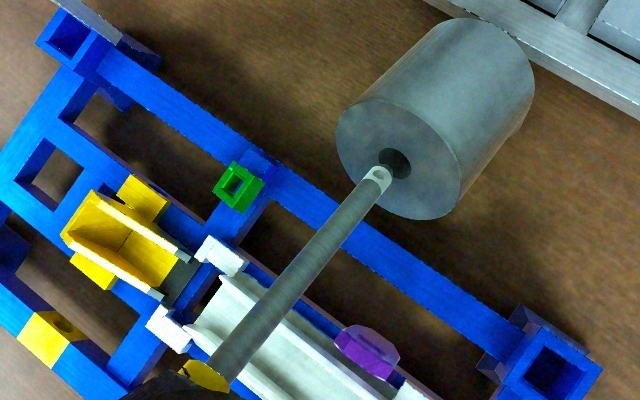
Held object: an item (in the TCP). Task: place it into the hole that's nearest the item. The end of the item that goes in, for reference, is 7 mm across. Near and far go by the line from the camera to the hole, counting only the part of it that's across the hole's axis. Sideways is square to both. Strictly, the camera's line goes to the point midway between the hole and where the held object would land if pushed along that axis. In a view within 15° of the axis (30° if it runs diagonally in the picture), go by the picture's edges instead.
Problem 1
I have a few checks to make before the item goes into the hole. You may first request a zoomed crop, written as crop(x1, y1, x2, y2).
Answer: crop(320, 120, 440, 240)
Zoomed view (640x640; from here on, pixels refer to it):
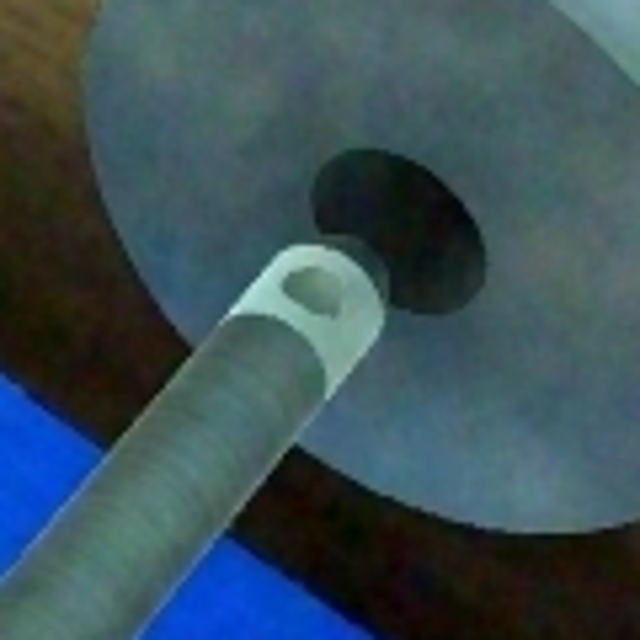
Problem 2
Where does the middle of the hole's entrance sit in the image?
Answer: (398, 233)
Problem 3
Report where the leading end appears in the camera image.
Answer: (350, 267)
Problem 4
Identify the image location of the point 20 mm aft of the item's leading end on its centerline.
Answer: (186, 466)
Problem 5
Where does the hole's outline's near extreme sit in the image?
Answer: (444, 182)
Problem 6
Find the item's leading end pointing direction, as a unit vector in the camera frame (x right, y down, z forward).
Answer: [0.49, -0.54, 0.68]
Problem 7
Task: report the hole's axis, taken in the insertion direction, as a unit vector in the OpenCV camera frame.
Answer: [0.58, -0.60, 0.55]
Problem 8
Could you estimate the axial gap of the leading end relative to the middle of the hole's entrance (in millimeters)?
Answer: 4
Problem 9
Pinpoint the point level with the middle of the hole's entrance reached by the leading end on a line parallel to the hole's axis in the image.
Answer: (389, 225)
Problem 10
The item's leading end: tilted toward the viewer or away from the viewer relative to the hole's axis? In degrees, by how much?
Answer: 9 deg away
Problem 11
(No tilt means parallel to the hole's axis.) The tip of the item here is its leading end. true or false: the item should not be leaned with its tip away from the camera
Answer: true
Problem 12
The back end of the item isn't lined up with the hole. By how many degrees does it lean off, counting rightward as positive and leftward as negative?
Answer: +2°
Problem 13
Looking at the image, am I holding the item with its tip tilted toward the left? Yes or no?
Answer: Yes
